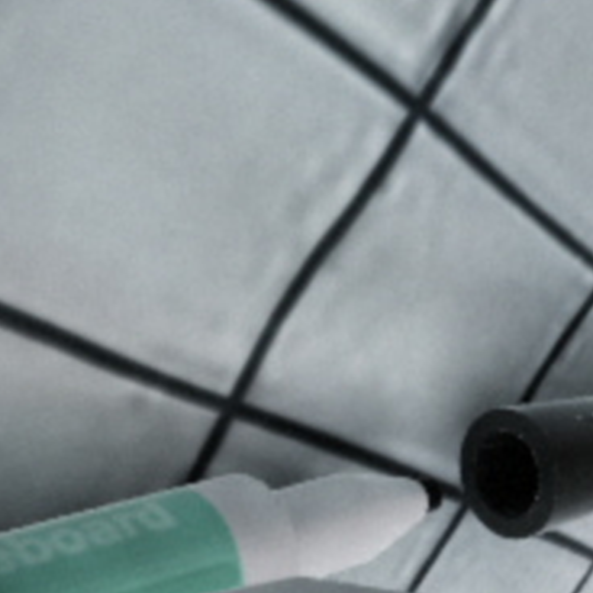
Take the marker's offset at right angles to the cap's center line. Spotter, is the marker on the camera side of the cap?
No
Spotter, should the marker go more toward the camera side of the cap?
Yes
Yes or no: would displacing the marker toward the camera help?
Yes
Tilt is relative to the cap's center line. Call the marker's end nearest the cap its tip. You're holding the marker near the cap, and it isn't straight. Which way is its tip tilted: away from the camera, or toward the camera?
away
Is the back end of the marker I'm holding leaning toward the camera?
Yes.
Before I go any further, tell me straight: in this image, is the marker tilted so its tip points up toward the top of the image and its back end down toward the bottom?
Yes
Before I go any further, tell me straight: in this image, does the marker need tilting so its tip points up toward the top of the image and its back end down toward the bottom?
No
